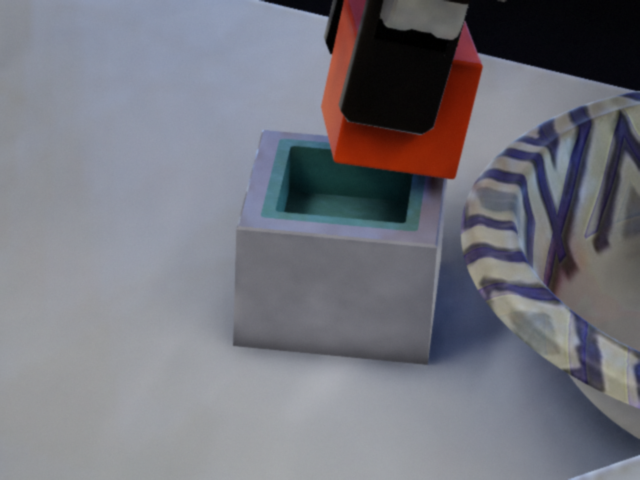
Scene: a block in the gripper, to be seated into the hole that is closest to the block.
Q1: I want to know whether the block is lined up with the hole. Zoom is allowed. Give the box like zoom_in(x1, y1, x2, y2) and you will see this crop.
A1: zoom_in(230, 10, 570, 350)
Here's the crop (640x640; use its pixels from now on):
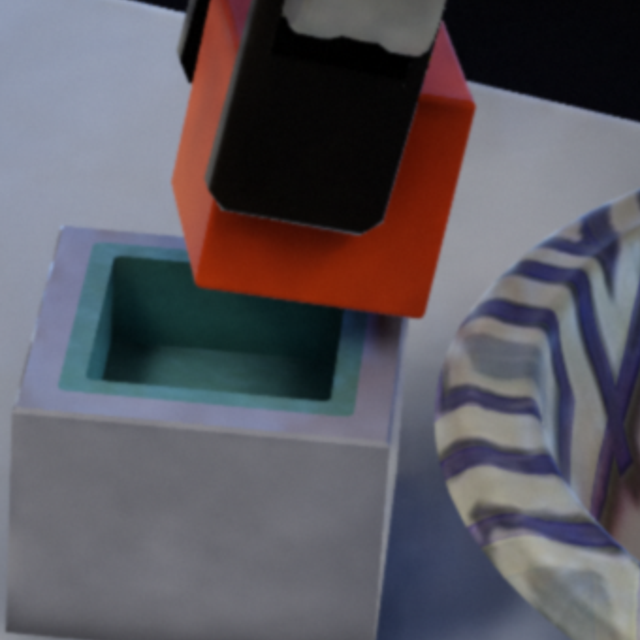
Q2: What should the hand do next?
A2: Tilt the block's top 9.2 degrees to the left and 5.2 degrees nearer to the camera, pivoting on its bottom. Roll it 11.6 degrees clockwise, as seen from its top. Shift the block 8.8 mm to the left and 8.9 mm nearer to the camera. Then push it straight in.
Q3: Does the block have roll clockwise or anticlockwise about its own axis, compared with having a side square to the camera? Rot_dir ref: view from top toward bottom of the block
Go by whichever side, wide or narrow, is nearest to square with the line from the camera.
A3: Anticlockwise
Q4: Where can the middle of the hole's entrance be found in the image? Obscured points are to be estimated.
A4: [219, 326]
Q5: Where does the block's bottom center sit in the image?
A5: [294, 252]
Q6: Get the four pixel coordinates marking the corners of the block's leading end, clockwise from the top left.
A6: [169, 184], [389, 217], [424, 322], [194, 289]
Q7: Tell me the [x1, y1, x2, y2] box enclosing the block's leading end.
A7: [169, 184, 424, 322]
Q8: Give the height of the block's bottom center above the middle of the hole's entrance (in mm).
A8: 6.3
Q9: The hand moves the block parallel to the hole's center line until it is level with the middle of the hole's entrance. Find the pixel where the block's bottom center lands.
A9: [291, 295]
